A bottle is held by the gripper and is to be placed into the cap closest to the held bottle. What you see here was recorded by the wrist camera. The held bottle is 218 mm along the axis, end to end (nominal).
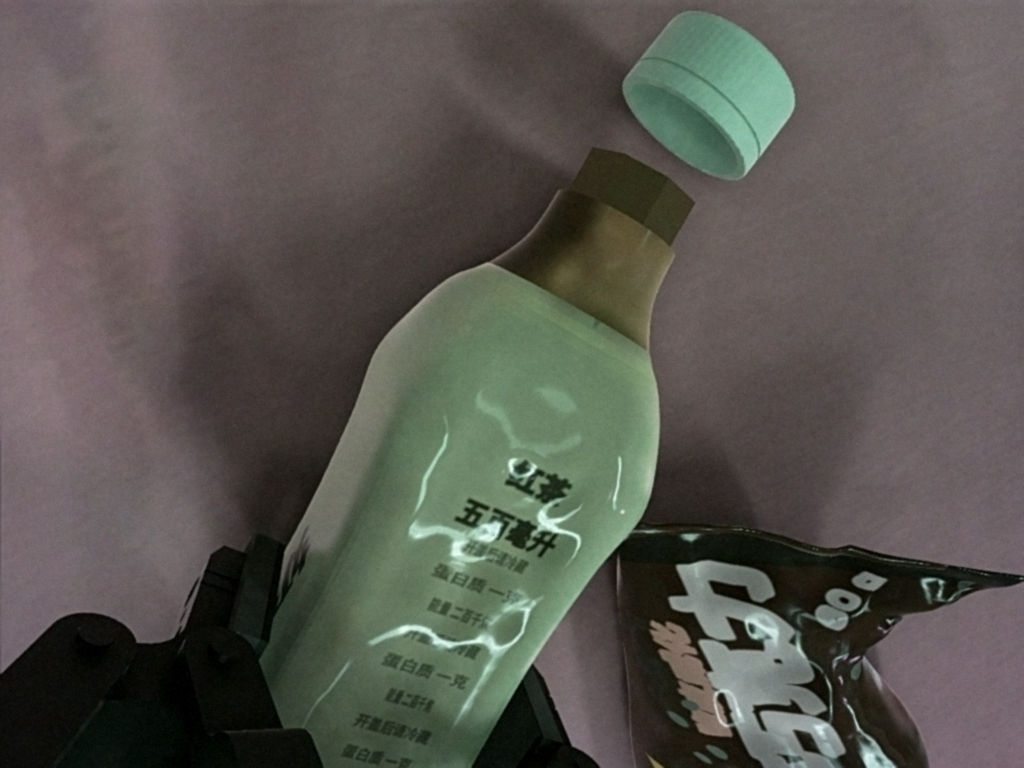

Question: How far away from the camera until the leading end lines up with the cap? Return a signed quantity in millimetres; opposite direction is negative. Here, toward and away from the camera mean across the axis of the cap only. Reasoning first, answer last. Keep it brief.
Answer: Leading end at (641, 180), cap at (682, 130)
Gap along the axis ≈ 11.5 mm
Pushed straight in, it lands at (676, 135)
Its miss has a component of 7.6 px farther from the camera
Scale that way ≈ 1.65 px/mm
Offset = 7.6 / 1.65 = 4.6 mm
Answer: -4.6
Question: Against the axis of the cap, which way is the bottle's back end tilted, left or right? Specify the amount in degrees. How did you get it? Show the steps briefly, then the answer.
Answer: Leading end at (641, 180)
50 mm back along its center line: (524, 386)
If it were straight, that would be at (496, 367)
The difference has a component of 34.5 px right
At about 4.62 px/mm, that's 34.5 / 4.62 = 7.5 mm
Its back end leans asin(7.5 / 50) = 9° that way, so its leading end points left
Answer: Right, 9°
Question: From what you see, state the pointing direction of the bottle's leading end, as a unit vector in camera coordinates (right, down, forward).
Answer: [0.49, -0.87, -0.08]
